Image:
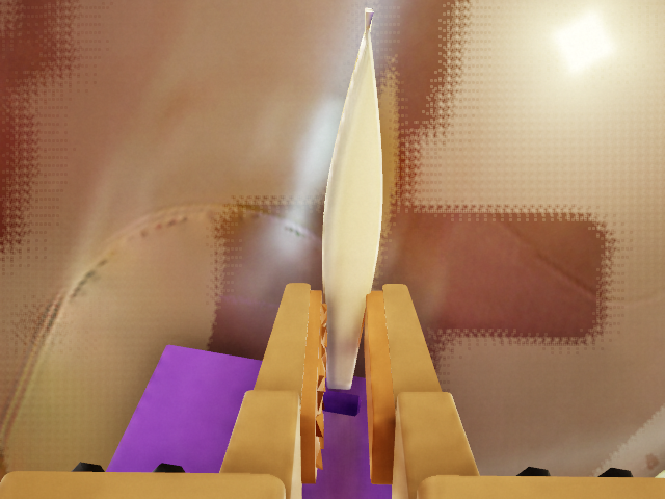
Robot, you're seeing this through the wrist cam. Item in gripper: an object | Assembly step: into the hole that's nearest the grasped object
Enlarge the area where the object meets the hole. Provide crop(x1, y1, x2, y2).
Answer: crop(220, 270, 420, 470)
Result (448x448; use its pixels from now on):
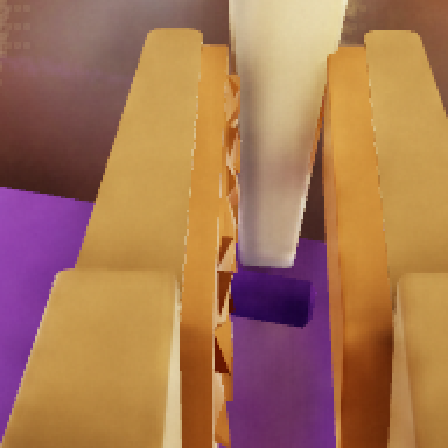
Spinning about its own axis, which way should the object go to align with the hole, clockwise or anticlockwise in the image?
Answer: It should go clockwise.
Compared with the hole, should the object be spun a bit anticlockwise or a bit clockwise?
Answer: clockwise
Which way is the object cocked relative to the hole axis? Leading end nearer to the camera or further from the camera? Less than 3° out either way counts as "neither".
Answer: Nearer
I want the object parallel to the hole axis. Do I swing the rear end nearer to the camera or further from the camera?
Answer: Nearer
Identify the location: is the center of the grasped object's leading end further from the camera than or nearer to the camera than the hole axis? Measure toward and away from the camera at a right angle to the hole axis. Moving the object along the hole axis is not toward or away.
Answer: Further
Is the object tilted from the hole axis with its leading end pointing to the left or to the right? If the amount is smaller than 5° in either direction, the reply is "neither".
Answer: neither
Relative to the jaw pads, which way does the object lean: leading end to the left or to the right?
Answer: Left
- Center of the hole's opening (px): [258, 295]
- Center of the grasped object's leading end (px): [266, 260]
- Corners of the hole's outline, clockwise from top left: [208, 263], [318, 282], [309, 329], [196, 309]
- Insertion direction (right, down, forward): [-0.05, 0.76, 0.65]
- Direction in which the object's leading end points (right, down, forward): [-0.06, 0.87, 0.48]
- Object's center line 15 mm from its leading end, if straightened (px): [276, 138]
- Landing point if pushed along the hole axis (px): [264, 281]
